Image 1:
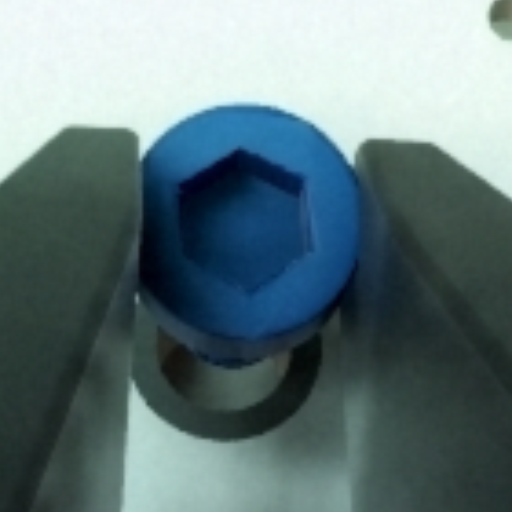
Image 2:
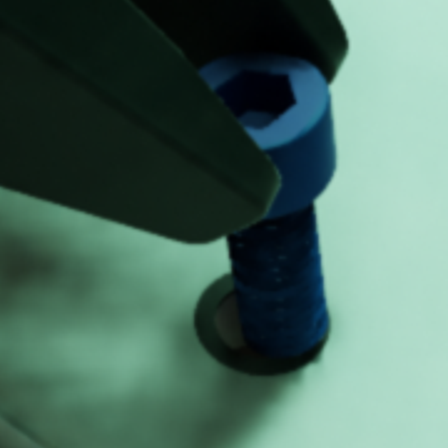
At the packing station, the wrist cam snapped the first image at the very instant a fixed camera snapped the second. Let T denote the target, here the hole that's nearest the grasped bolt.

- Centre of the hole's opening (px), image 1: (223, 345)
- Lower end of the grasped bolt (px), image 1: (232, 305)
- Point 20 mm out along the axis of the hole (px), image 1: (235, 231)
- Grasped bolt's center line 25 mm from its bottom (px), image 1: (242, 230)
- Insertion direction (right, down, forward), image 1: [0.00, 0.44, 0.90]
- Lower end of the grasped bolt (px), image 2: (284, 326)
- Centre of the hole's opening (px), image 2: (262, 320)
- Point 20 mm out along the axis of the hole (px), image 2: (277, 178)
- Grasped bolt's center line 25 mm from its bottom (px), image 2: (256, 128)
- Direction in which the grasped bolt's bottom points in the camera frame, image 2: [0.12, 0.69, 0.72]
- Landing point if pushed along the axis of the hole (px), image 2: (284, 332)
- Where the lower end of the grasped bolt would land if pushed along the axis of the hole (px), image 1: (231, 310)
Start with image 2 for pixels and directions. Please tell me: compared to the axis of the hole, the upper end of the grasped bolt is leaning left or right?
Left
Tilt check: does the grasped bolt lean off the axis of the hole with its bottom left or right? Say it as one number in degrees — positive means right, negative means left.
10
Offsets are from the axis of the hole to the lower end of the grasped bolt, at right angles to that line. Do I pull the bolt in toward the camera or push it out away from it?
Push it out away from the camera, 1.2 mm.
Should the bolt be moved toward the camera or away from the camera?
away from the camera
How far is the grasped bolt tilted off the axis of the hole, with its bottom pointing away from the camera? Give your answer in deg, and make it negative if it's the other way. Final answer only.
-4
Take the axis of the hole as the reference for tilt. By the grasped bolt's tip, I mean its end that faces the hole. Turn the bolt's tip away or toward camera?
away
